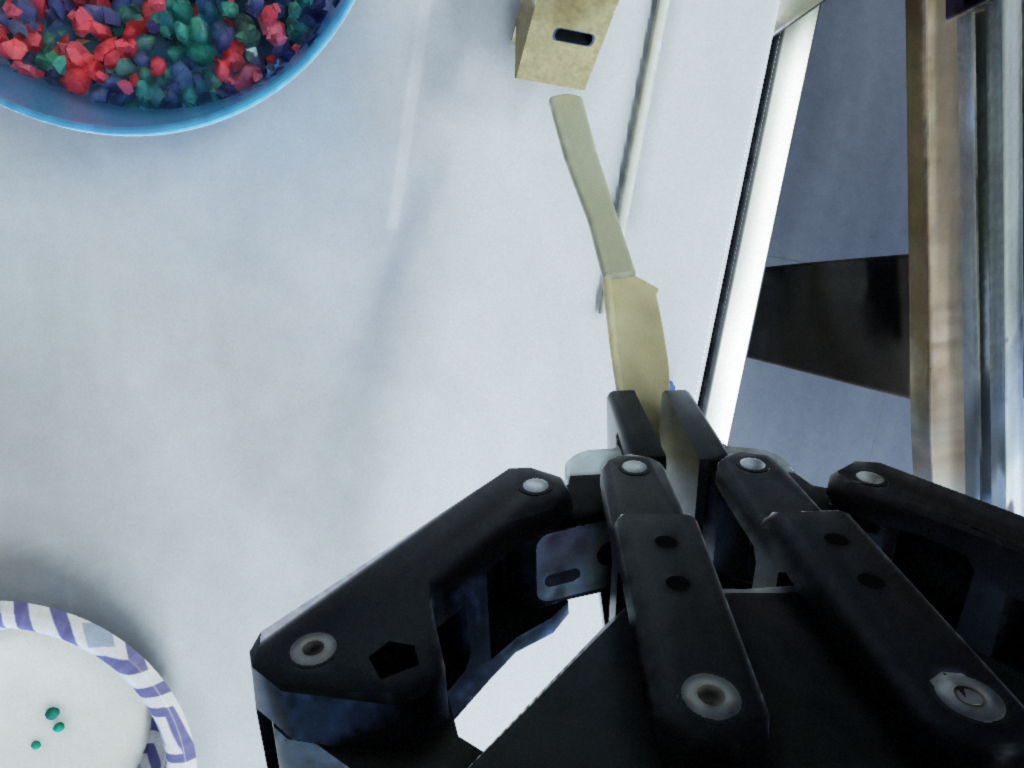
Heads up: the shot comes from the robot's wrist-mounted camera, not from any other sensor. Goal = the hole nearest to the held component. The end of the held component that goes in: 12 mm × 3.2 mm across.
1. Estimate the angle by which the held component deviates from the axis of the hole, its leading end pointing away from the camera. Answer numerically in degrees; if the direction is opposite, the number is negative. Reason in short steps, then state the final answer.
Leading end at [564, 96]
50 mm back along its center line: [587, 197]
If it were straight, that would be at [567, 214]
The difference has a component of 13.0 px towards the camera
At about 2.04 px/mm, that's 13.0 / 2.04 = 6.4 mm
Its rear end leans asin(6.4 / 50) = 7° that way, so its leading end points away from the camera
=> 7
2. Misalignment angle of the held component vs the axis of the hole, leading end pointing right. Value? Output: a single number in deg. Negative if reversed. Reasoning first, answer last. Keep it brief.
Leading end at [564, 96]
50 mm back along its center line: [587, 197]
If it were straight, that would be at [567, 214]
The difference has a component of 20.7 px right
At about 3.22 px/mm, that's 20.7 / 3.22 = 6.4 mm
Its rear end leans asin(6.4 / 50) = 7° that way, so its leading end points left
=> -7
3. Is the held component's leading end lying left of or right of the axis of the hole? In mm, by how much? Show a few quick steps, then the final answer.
Leading end at [564, 96], hole at [573, 37]
Gap along the axis ≈ 25.4 mm
Pushed straight in, it lands at [563, 43]
Its miss has a component of 10.6 px left
Scale that way ≈ 2.8 px/mm
Offset = 10.6 / 2.8 = 3.8 mm
=> 3.8 mm left
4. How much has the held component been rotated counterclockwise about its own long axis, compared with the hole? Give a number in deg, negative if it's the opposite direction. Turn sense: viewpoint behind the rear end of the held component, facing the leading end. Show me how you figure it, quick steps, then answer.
Across its leading end, its midline runs from [550, 96] to [578, 96]
Matched to the hole, that would run from [550, 94] to [578, 97]
So it's rolled about 8° counterclockwise
=> 8
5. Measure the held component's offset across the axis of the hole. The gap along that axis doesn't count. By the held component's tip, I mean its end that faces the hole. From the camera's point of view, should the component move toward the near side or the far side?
Toward the near side.
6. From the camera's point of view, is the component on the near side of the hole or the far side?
The far side.
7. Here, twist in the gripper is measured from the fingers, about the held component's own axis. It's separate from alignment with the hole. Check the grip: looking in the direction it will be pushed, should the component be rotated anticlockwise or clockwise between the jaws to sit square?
It should be rotated anticlockwise between the jaws.
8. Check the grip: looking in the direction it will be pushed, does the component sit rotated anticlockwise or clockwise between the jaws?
It sits rotated clockwise between the jaws.
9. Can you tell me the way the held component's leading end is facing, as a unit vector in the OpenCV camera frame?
[-0.10, -0.84, 0.53]
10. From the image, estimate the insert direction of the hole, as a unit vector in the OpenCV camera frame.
[0.01, -0.91, 0.41]
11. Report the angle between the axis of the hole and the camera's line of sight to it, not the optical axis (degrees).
40
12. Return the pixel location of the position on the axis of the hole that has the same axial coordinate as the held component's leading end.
[575, 90]
